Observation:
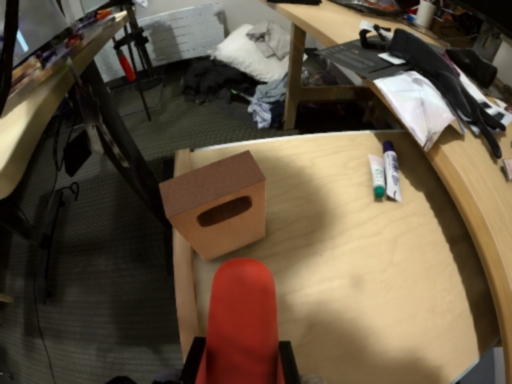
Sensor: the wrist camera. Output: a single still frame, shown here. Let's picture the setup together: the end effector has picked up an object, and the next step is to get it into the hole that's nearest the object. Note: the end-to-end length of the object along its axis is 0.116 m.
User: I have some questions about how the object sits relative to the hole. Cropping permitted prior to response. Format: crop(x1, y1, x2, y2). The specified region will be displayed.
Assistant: crop(180, 114, 450, 384)
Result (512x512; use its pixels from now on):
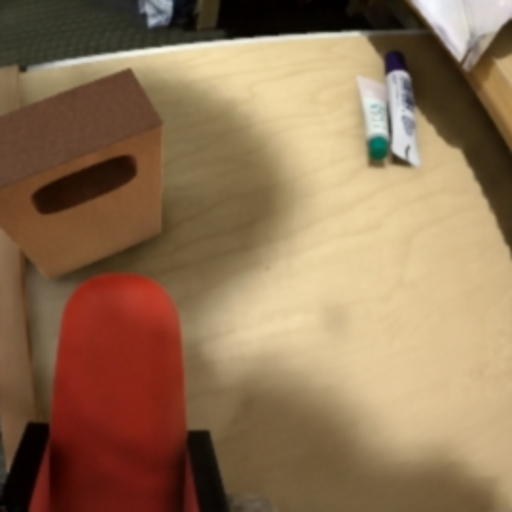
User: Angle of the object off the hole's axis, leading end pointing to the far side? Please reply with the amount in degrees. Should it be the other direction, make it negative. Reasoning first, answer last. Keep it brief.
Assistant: If it were straight, the object would be seen about 75° from end-on
It's seen about 84° from end-on
Its tail end leans 84 - 75 = 9° to the far side, so its leading end points to the near side
So: -9
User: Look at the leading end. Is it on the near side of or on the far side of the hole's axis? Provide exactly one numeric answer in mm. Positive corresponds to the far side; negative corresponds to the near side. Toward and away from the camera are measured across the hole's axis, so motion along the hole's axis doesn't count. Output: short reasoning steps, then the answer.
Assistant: Leading end at [122, 274], hole at [85, 186]
Gap along the axis ≈ 29.8 mm
Pushed straight in, it lands at [87, 192]
Its miss has a component of 6.6 px to the far side
Scale that way ≈ 1.44 px/mm
Offset = 6.6 / 1.44 = 4.6 mm
So: 4.6
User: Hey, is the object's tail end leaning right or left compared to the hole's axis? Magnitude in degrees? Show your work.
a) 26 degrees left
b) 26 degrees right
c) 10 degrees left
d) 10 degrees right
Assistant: Leading end at [122, 274]
50 mm back along its center line: [118, 438]
If it were straight, that would be at [196, 427]
The difference has a component of 77.4 px left
At about 3.54 px/mm, that's 77.4 / 3.54 = 21.9 mm
Its tail end leans asin(21.9 / 50) = 26° that way, so its leading end points right
So: a
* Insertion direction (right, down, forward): [-0.41, -0.77, 0.49]
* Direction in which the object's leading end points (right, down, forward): [0.02, -0.92, 0.40]
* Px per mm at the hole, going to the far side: 1.5
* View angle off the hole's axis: 62 degrees
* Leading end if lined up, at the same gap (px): [122, 269]
